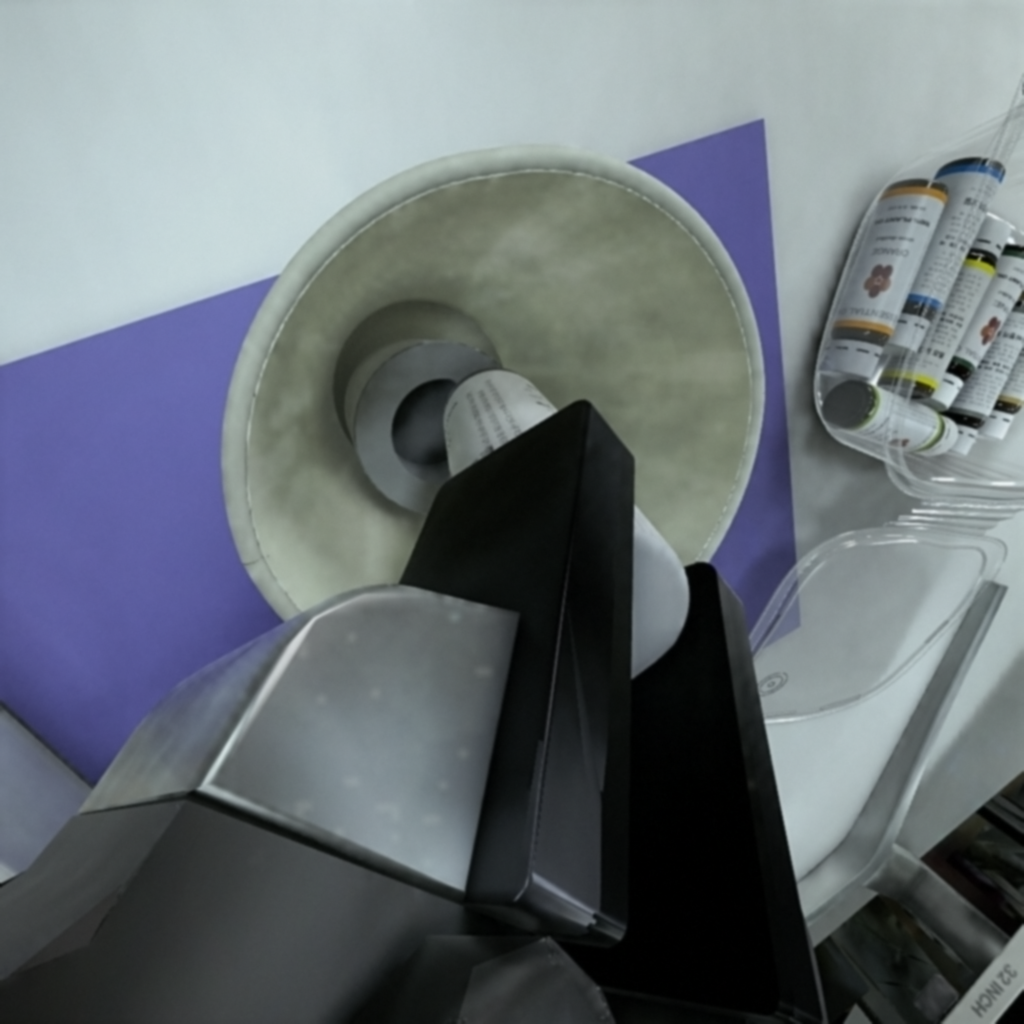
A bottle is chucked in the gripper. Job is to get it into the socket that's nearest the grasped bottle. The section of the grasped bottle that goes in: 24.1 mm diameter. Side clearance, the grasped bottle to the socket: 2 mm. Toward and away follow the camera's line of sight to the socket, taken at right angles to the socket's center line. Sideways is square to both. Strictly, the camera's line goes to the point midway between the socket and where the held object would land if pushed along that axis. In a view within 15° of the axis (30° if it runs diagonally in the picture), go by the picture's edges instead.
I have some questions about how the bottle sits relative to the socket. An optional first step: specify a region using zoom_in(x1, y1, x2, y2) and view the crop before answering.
zoom_in(280, 270, 560, 550)
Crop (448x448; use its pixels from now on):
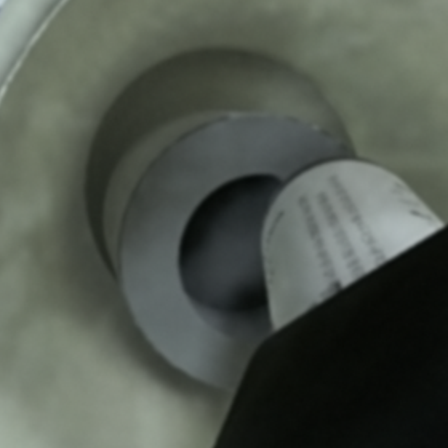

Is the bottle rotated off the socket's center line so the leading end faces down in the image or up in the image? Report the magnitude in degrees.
11° up

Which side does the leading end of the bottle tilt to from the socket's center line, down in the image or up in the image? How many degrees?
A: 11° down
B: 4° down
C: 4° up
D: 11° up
D

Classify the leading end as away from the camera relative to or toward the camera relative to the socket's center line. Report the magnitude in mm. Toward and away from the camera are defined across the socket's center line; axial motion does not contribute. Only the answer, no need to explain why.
4 mm away

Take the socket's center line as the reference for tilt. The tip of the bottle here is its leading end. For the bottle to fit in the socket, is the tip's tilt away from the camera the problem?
Yes

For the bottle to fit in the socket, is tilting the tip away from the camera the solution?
No
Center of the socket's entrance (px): [264, 261]
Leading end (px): [340, 234]
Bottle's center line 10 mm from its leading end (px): [350, 252]
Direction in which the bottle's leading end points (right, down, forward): [-0.17, -0.43, 0.89]
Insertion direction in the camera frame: [-0.35, -0.32, 0.88]
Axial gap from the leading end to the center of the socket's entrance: 15 mm
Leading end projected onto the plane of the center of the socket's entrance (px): [312, 221]
